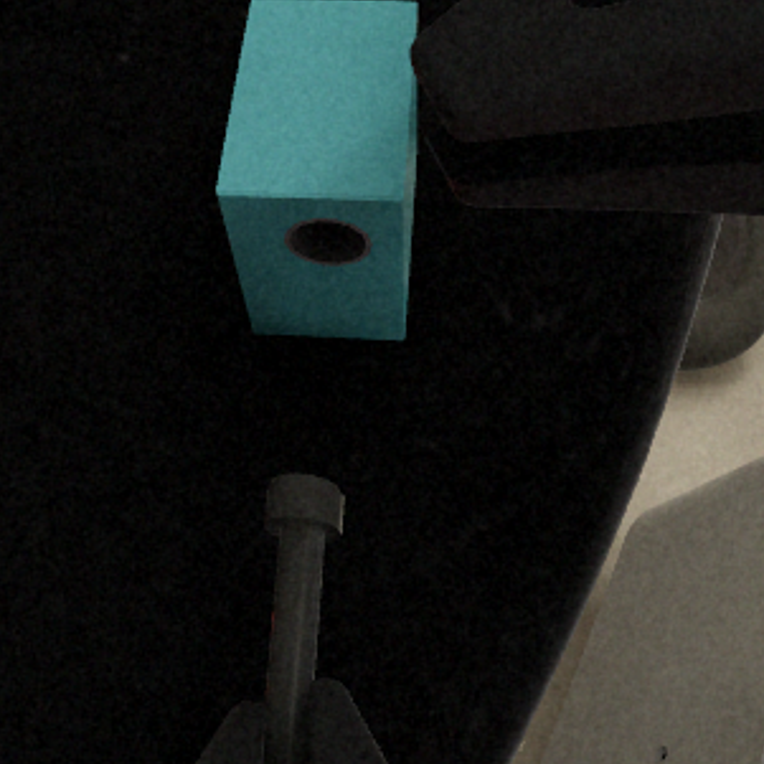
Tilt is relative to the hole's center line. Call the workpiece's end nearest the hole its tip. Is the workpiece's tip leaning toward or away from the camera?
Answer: It's leaning away from the camera.
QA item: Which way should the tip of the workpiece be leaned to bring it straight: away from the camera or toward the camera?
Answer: The tip should be leaned 2.7° toward the camera.
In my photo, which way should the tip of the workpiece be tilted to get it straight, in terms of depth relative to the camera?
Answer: Toward the camera
